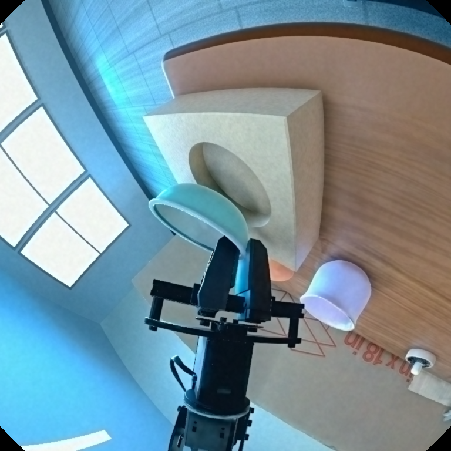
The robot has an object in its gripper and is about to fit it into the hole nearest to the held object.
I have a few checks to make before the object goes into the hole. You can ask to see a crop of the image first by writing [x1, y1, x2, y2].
[130, 90, 290, 250]
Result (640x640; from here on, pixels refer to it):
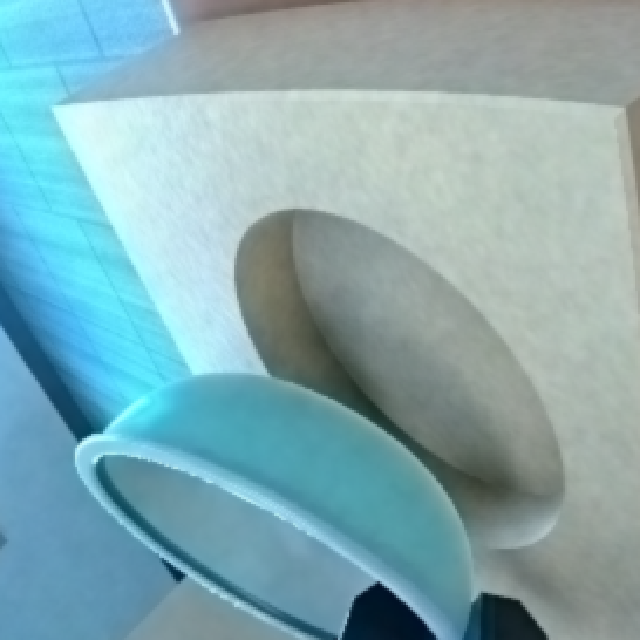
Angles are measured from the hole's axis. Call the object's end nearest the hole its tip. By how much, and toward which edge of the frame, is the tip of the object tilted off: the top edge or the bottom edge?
14.6° toward the top edge
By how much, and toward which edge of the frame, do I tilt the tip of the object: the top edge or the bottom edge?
14.6° toward the bottom edge
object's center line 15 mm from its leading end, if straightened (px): (268, 514)
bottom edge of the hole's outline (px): (526, 545)
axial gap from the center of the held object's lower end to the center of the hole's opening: 8.6 mm
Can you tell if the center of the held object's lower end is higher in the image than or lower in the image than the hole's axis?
lower
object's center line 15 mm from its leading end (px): (286, 528)
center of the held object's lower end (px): (328, 456)
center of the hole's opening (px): (384, 393)
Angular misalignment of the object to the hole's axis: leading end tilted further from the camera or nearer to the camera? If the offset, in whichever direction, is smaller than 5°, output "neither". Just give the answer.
neither
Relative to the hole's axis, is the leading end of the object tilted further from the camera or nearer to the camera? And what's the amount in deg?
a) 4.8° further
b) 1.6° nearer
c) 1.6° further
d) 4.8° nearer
c
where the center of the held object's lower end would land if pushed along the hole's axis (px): (361, 424)
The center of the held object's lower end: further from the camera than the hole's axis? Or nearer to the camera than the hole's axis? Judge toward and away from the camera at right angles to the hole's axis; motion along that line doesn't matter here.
further
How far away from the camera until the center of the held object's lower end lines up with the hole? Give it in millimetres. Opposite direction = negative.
-14.4
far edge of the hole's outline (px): (327, 448)
